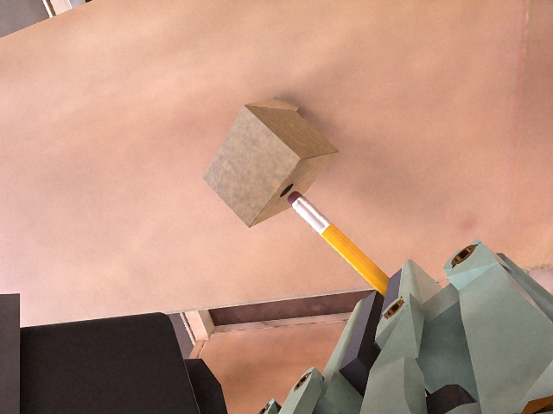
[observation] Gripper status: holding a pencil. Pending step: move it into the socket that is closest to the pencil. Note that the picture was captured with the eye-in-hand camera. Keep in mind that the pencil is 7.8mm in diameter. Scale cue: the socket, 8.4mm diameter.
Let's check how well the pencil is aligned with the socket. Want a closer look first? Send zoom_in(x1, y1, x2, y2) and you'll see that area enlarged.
zoom_in(260, 170, 360, 270)
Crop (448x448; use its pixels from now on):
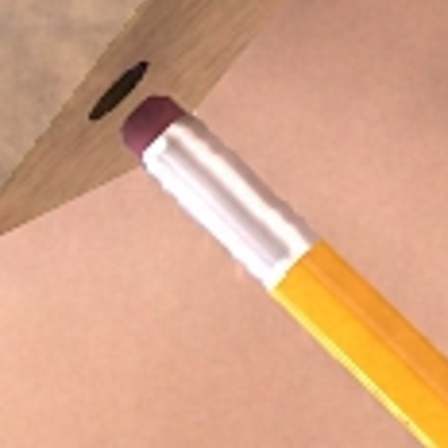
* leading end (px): (138, 112)
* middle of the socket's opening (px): (119, 91)
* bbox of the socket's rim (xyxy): [88, 60, 149, 121]
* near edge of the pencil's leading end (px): (133, 107)
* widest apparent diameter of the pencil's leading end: 66 px
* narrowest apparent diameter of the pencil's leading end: 14 px
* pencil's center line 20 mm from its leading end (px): (280, 250)
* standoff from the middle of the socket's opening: 2.5 mm
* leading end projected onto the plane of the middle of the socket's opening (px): (120, 95)
